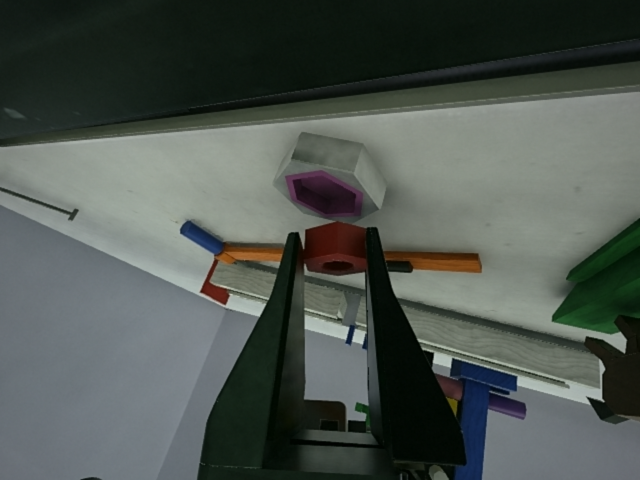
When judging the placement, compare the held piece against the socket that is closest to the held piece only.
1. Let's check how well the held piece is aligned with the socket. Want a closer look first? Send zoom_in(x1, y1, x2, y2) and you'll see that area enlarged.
zoom_in(250, 110, 440, 300)
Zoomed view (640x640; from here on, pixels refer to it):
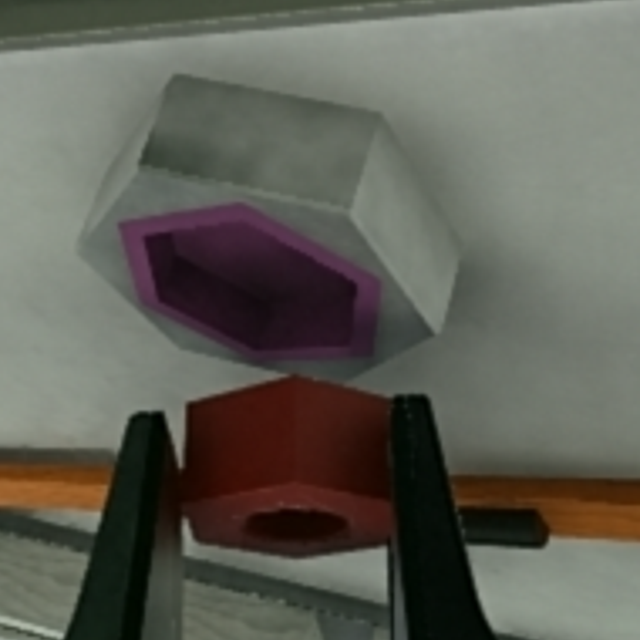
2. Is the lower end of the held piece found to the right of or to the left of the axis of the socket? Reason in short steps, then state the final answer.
Leading end at [296, 425], socket at [250, 292]
Gap along the axis ≈ 14.9 mm
Pushed straight in, it lands at [325, 330]
Its miss has a component of 83.3 px right
Scale that way ≈ 7.33 px/mm
Offset = 83.3 / 7.33 = 11.4 mm
Answer: right
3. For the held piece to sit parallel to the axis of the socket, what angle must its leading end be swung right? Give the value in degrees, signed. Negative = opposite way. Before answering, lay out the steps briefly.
Leading end at [296, 425]
10 mm back along its center line: [296, 497]
If it were straight, that would be at [276, 493]
The difference has a component of 20.2 px right
At about 7.75 px/mm, that's 20.2 / 7.75 = 2.6 mm
Its back end leans asin(2.6 / 10) = 15° that way, so its leading end points left
Answer: 15
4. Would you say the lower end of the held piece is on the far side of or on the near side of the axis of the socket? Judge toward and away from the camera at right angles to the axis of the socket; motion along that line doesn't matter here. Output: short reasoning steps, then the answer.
Leading end at [296, 425], socket at [250, 292]
Gap along the axis ≈ 14.9 mm
Pushed straight in, it lands at [325, 330]
Its miss has a component of 13.6 px to the far side
Scale that way ≈ 3.59 px/mm
Offset = 13.6 / 3.59 = 3.8 mm
Answer: far side
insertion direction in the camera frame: [0.29, -0.88, 0.37]
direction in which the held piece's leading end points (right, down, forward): [0.03, -0.93, 0.38]
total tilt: 15°
